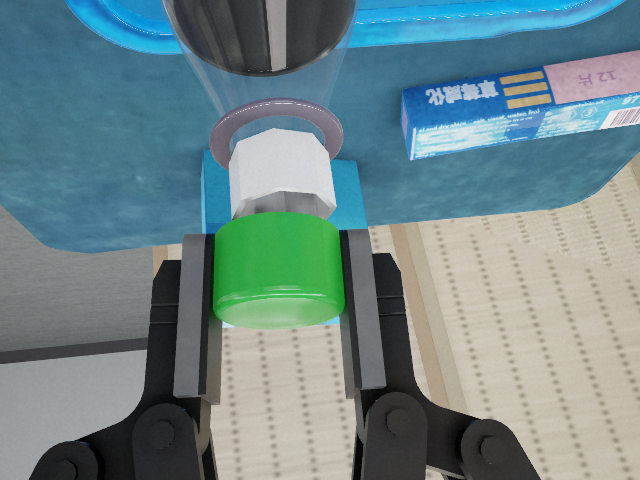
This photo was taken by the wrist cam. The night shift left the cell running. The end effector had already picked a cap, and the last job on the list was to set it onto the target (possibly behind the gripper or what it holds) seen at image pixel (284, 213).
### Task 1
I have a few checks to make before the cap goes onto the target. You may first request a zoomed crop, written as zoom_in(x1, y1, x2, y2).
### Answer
zoom_in(150, 150, 360, 360)
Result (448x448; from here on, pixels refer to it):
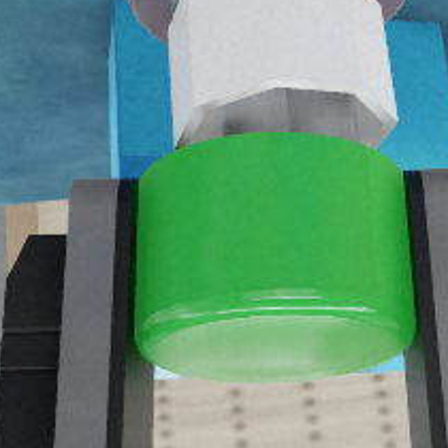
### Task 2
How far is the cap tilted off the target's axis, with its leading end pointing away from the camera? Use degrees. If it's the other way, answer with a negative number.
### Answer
-1
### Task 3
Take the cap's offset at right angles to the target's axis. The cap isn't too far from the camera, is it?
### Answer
Yes, it is.
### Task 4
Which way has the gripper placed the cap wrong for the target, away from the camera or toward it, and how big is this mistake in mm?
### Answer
Away from the camera, 5.3 mm.
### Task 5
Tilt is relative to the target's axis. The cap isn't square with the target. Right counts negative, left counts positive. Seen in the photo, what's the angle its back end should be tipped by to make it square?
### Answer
-3°
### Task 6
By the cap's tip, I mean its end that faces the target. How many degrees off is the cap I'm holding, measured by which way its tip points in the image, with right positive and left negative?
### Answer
3°
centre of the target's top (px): (286, 135)
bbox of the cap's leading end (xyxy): [137, 131, 404, 240]
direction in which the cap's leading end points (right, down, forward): [-0.06, -0.91, 0.40]
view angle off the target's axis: 62°
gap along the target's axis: 4.3 mm
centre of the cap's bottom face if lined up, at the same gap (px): (290, 169)
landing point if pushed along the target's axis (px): (269, 158)
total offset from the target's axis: 5.7 mm
